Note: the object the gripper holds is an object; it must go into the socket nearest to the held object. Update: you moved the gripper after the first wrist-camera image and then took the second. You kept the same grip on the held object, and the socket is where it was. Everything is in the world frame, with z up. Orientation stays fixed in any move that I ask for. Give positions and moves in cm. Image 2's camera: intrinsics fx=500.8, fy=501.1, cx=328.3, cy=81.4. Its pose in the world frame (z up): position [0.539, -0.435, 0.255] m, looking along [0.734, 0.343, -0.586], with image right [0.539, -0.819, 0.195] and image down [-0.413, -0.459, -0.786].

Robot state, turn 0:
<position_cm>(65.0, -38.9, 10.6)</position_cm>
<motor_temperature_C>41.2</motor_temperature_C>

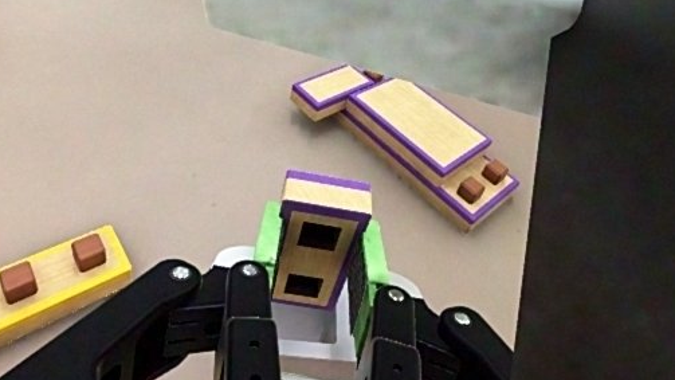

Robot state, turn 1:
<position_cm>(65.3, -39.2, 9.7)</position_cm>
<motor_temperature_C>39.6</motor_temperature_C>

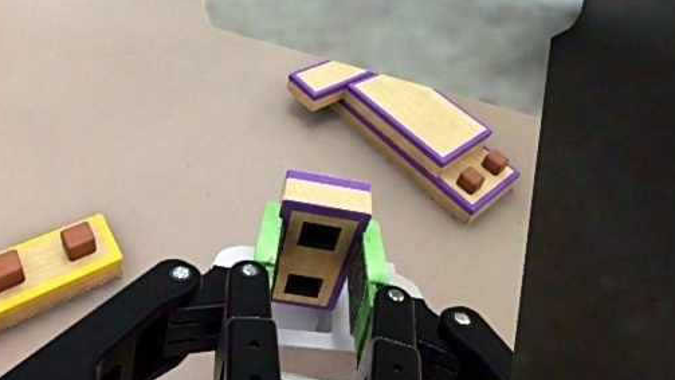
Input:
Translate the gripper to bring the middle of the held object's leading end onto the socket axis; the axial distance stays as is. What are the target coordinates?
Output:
(64.6, -39.4, 9.7)
